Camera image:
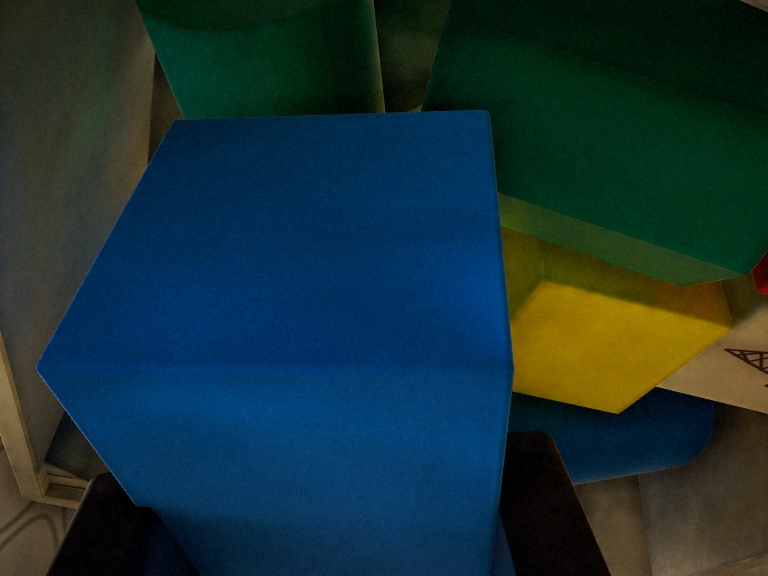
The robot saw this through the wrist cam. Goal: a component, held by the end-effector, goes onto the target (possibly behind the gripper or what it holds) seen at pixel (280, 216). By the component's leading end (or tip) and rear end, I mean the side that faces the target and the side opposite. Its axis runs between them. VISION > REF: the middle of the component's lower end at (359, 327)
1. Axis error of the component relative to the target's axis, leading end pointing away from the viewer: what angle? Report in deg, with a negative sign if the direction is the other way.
8
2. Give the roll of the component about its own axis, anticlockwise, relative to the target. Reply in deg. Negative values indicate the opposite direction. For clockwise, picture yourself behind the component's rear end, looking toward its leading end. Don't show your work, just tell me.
-1
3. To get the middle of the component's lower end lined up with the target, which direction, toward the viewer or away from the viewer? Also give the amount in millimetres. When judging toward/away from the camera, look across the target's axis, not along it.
away, 6.0 mm
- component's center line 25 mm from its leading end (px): (335, 526)
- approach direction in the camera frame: [0.08, -0.80, 0.60]
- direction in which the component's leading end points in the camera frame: [0.06, -0.71, 0.70]
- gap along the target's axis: 20.6 mm
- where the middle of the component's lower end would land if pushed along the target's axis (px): (375, 206)
